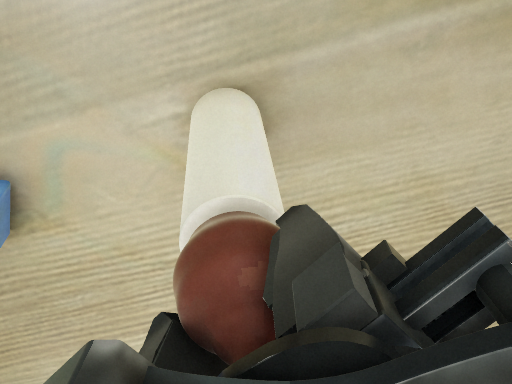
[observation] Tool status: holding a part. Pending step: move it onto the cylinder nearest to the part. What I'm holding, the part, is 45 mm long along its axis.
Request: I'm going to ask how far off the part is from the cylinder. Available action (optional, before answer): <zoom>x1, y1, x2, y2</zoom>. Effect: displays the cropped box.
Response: <zoom>110, 134, 360, 384</zoom>
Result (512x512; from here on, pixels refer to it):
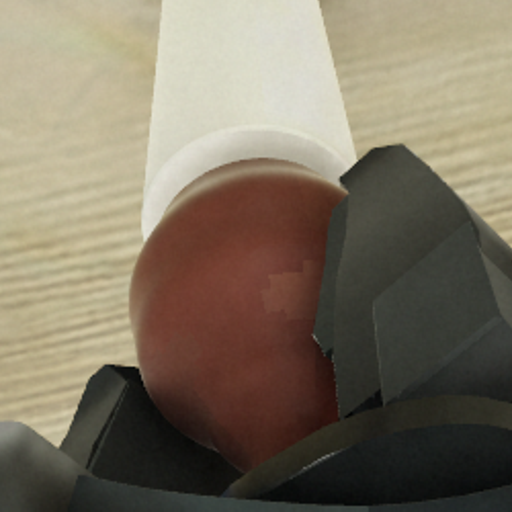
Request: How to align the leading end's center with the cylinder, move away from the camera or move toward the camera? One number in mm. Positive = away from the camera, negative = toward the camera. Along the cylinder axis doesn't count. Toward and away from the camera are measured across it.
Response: 0
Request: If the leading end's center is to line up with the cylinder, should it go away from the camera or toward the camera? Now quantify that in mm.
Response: 0 mm
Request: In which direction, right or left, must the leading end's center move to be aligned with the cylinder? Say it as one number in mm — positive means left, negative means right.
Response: 0
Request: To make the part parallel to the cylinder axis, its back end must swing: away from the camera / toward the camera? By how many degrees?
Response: toward, 1°
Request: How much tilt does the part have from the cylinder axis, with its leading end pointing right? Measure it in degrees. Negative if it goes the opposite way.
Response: -5
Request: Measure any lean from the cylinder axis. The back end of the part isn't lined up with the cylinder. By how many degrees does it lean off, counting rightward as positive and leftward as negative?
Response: +5°
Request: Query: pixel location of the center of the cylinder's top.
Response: (256,227)
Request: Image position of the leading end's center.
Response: (254,242)
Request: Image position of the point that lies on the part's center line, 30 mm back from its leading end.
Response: (294,417)
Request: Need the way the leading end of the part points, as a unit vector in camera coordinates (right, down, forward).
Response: [-0.17, -0.49, 0.85]
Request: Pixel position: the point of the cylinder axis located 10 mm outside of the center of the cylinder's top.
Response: (259,275)
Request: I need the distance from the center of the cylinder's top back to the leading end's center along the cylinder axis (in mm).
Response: 2 mm
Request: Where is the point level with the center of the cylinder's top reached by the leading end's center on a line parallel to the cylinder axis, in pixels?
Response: (253,230)
